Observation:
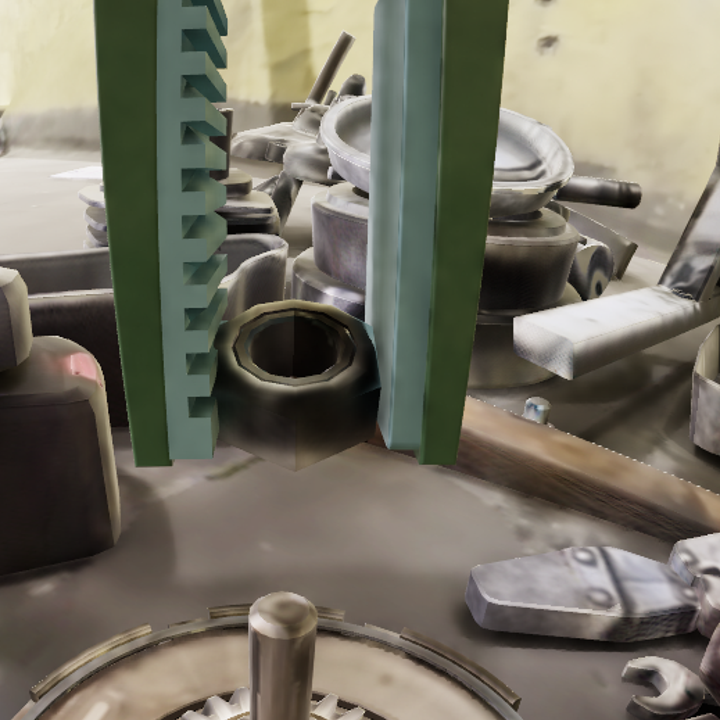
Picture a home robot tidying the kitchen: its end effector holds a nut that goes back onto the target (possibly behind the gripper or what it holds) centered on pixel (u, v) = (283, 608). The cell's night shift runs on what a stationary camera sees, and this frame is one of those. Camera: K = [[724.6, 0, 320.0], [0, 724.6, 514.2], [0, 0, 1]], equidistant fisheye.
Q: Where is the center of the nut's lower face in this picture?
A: (293, 405)
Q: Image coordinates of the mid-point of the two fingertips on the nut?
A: (293, 414)
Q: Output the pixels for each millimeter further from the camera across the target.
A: 5.1
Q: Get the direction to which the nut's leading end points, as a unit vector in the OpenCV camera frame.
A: [-0.04, 0.61, 0.79]
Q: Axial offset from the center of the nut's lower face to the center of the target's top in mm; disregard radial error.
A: 29 mm
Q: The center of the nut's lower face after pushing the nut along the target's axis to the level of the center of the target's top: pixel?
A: (285, 607)
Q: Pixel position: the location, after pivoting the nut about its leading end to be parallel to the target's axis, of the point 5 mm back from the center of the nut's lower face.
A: (295, 362)
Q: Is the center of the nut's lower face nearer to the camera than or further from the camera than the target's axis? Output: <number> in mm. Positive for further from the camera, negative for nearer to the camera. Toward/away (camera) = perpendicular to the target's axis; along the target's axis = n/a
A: 0
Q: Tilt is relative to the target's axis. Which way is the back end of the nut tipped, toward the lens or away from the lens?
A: Toward the lens
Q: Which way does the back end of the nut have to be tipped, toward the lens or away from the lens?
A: Away from the lens
